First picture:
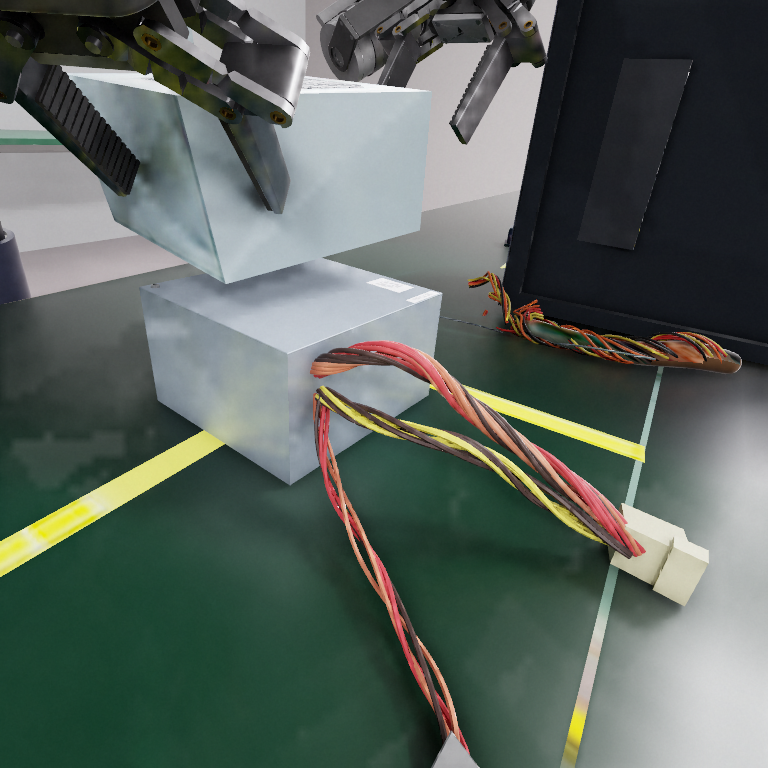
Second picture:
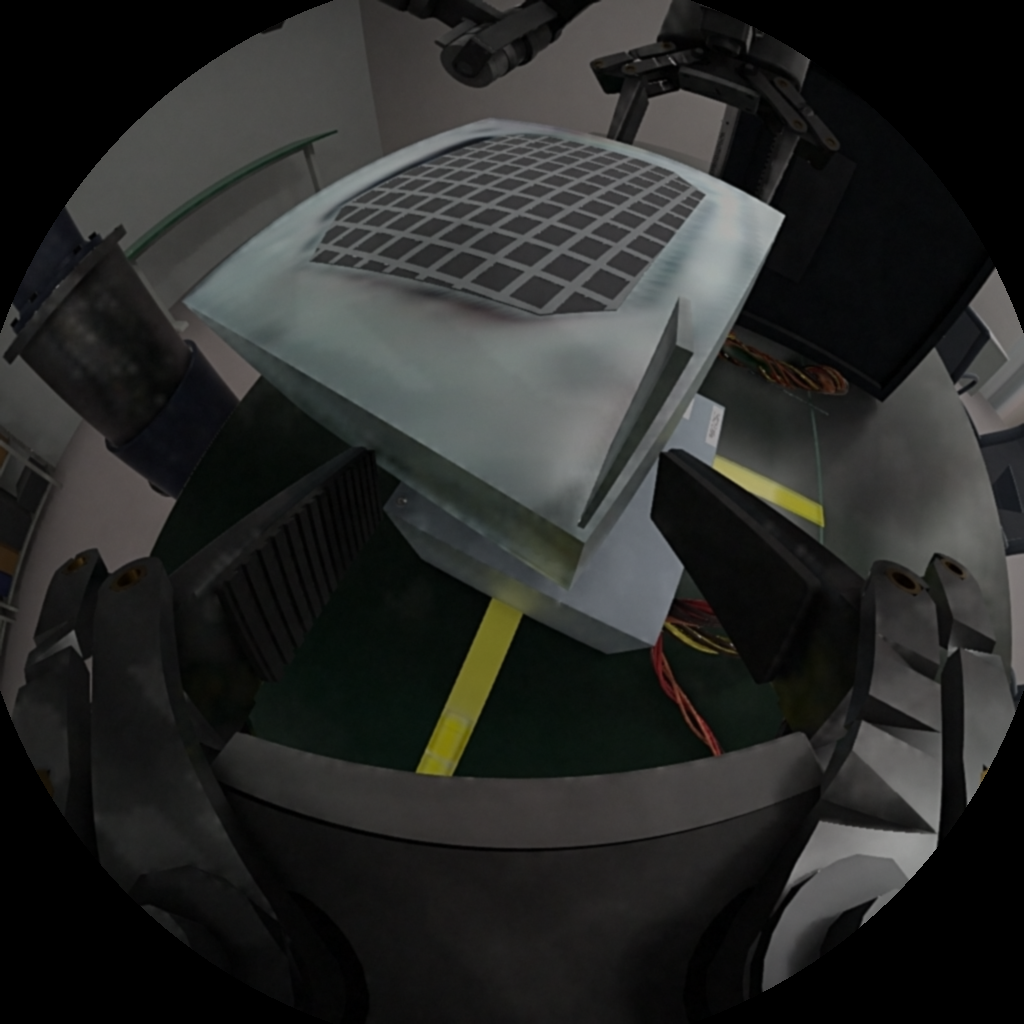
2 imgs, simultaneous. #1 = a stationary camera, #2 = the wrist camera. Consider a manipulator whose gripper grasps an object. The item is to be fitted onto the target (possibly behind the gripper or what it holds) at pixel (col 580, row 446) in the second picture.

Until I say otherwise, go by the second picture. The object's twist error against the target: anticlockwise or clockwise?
The twist error is clockwise.
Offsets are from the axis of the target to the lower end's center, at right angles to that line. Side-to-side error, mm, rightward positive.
-33.5 mm
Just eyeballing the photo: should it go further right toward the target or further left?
It should go further right.
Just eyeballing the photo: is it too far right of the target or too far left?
It's too far left.
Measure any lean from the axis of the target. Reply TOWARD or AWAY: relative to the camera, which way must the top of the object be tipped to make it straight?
AWAY
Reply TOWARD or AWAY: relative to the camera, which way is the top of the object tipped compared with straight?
TOWARD
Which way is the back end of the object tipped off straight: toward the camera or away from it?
The back end is tipped toward the camera.
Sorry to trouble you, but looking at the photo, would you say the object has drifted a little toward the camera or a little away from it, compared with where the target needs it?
away
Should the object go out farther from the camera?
No
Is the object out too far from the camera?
Yes
